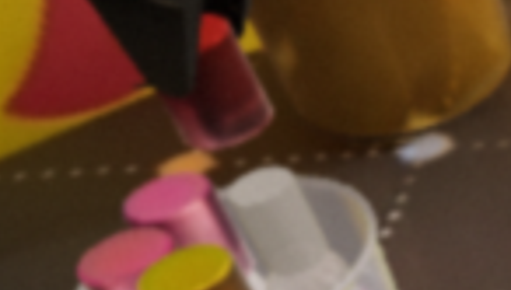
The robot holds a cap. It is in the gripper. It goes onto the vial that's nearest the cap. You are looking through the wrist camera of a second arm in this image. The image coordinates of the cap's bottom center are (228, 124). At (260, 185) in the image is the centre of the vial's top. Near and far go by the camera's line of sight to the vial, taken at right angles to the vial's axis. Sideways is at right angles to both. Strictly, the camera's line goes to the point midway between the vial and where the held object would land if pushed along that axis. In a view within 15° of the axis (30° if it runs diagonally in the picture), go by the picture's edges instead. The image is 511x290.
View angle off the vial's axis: 56.8 deg
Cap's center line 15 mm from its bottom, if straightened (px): (198, 67)
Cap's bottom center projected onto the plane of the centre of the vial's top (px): (253, 171)
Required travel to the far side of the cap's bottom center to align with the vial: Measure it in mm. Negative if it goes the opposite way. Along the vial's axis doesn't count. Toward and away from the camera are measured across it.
-6
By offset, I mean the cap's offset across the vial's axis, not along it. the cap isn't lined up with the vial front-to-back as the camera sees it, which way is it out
back, away from the camera
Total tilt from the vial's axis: 0.3 deg
